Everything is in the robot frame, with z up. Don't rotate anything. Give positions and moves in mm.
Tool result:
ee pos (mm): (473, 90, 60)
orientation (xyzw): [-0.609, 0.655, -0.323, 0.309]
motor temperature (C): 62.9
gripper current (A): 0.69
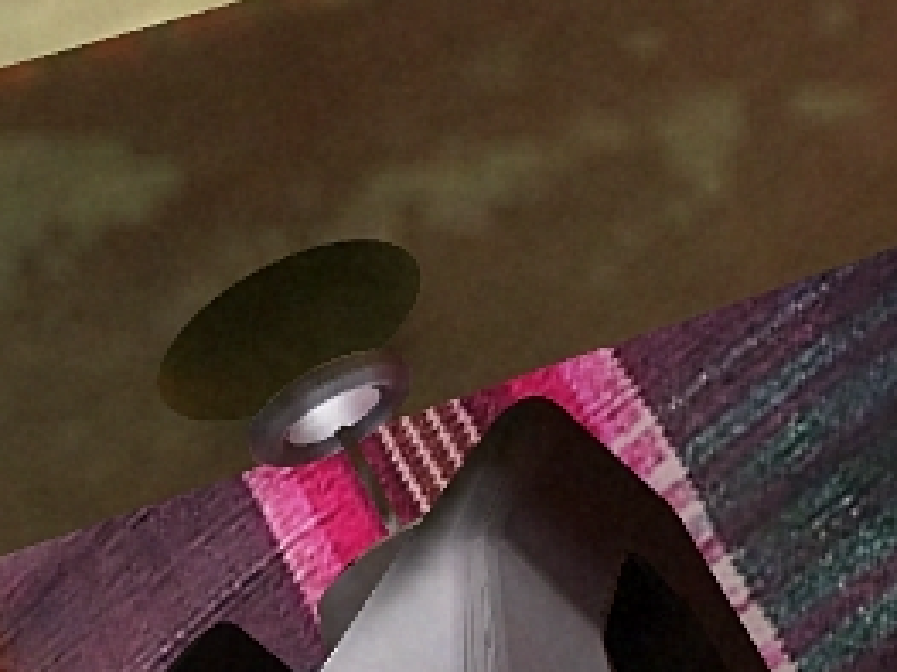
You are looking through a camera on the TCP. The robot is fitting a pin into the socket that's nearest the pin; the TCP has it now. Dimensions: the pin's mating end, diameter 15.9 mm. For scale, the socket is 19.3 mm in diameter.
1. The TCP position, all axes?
(473, 90, 60)
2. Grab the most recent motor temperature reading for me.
62.9 C
